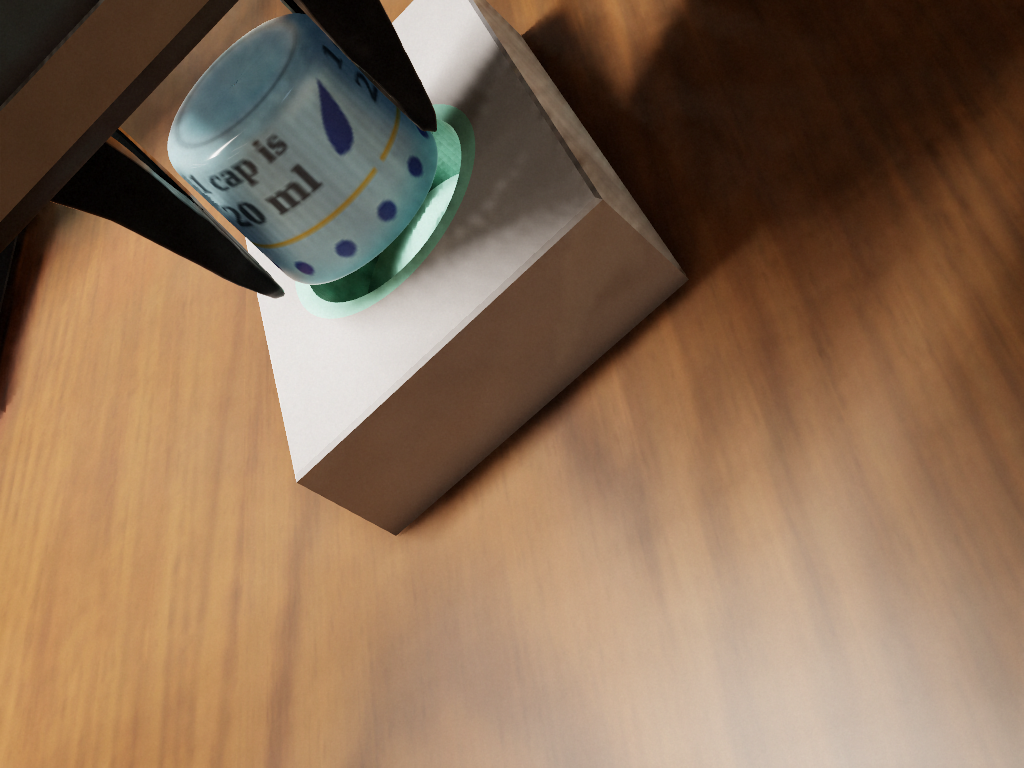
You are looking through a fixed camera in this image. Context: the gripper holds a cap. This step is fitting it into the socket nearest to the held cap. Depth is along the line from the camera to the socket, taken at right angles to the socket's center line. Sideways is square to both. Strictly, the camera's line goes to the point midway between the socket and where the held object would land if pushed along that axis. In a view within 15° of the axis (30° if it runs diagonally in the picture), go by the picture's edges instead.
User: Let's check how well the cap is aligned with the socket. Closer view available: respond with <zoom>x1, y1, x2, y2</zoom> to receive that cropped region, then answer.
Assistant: <zoom>150, 50, 580, 480</zoom>
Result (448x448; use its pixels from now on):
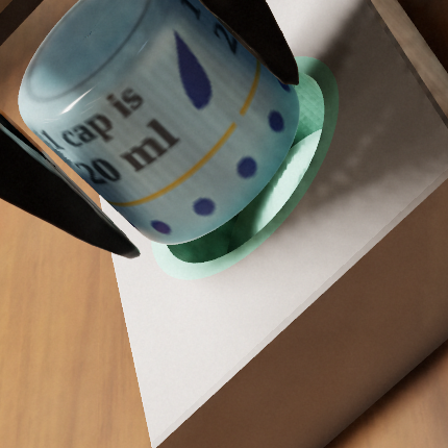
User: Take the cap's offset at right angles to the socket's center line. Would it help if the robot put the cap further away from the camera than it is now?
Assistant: Yes
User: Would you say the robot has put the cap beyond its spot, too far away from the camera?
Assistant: No
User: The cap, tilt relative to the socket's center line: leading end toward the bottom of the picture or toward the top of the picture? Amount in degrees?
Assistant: Down, 6°
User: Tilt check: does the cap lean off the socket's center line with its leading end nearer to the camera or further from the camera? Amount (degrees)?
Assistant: Further, 1°
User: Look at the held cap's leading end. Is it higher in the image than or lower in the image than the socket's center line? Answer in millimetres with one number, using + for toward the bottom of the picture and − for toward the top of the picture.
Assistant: 2
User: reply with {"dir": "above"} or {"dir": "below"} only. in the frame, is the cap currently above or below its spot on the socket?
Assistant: {"dir": "below"}
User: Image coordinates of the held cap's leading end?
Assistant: (220, 163)
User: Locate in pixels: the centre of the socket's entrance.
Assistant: (240, 165)
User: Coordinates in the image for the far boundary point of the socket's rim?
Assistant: (199, 134)
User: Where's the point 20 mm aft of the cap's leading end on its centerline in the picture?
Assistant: (135, 81)
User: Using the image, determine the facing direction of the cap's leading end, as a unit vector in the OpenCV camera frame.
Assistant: [0.57, 0.53, 0.63]
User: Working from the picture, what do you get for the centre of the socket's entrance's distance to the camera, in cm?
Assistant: 21.0 cm
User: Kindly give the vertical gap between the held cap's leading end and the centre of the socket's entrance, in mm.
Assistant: 4 mm
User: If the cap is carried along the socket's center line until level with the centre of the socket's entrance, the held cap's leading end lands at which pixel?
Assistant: (238, 176)
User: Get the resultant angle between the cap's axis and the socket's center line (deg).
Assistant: 6°
